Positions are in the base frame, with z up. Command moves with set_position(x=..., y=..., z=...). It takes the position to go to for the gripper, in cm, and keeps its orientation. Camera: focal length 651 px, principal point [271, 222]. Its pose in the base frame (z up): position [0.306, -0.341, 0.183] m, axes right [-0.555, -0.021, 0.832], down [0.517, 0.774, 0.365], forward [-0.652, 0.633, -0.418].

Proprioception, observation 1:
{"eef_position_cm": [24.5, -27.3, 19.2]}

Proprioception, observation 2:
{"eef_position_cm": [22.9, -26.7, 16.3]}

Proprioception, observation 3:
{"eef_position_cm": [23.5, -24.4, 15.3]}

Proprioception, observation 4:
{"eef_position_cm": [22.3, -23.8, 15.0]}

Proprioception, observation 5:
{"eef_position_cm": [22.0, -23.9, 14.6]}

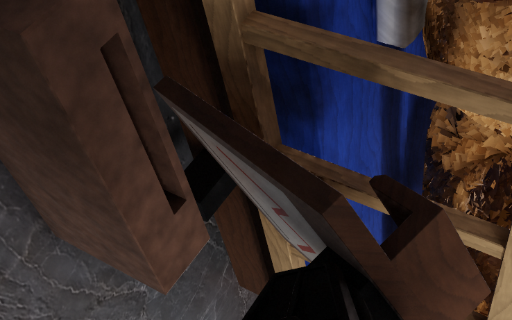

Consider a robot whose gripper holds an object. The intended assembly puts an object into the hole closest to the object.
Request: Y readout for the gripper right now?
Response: -23.9

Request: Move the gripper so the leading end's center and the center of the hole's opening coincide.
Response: set_position(x=22.6, y=-24.3, z=12.0)

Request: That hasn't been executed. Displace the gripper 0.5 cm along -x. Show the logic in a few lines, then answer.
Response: Now at [22.0, -23.9, 14.6]
Move by [-0.5, 0.0, 0.0]
x: 22.0 - 0.5 = 21.5
y: -23.9 + 0.0 = -23.9
z: 14.6 + 0.0 = 14.6
Final answer: set_position(x=21.5, y=-23.9, z=14.6)

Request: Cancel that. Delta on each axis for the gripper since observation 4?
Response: [-0.3, -0.1, -0.4]
